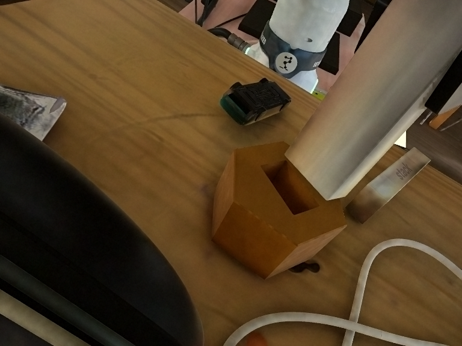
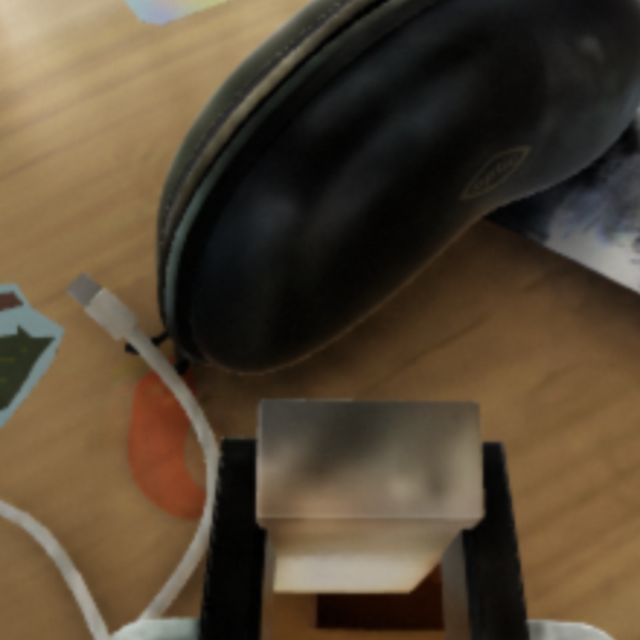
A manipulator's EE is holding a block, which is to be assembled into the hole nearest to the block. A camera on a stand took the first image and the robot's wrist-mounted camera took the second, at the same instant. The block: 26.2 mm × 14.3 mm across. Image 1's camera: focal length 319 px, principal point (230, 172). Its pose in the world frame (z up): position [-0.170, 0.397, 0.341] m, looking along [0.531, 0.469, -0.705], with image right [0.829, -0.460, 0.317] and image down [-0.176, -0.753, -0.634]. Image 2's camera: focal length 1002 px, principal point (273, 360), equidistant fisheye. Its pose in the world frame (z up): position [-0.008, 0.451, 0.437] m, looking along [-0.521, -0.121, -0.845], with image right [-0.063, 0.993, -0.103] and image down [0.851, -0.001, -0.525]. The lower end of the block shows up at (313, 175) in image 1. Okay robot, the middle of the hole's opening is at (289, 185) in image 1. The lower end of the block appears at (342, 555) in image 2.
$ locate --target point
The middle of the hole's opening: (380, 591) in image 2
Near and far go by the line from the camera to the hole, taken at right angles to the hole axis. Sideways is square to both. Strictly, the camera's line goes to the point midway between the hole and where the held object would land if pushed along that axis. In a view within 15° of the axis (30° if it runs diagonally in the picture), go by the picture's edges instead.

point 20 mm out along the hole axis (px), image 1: (311, 156)
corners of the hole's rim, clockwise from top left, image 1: (259, 165), (285, 160), (320, 206), (293, 215)
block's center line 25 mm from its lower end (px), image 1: (353, 126)
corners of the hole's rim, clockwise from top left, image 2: (312, 553), (449, 554), (450, 630), (308, 629)
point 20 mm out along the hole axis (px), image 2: (379, 557)
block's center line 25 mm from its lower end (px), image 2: (348, 532)
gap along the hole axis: 16 mm
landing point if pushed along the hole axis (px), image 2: (345, 583)
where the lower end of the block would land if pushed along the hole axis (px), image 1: (295, 198)

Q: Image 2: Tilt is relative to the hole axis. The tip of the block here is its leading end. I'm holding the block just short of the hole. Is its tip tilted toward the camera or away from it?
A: Away from the camera.

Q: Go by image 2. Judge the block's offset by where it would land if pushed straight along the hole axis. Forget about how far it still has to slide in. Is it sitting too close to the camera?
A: No

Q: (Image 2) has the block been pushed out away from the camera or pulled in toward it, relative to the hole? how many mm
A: pushed out away from the camera, 2 mm

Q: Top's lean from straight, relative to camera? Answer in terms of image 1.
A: 13° away from the camera.

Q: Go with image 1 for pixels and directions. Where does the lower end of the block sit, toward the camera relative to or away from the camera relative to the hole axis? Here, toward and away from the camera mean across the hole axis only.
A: toward

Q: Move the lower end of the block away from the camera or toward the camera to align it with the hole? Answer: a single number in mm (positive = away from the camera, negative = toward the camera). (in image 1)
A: +5
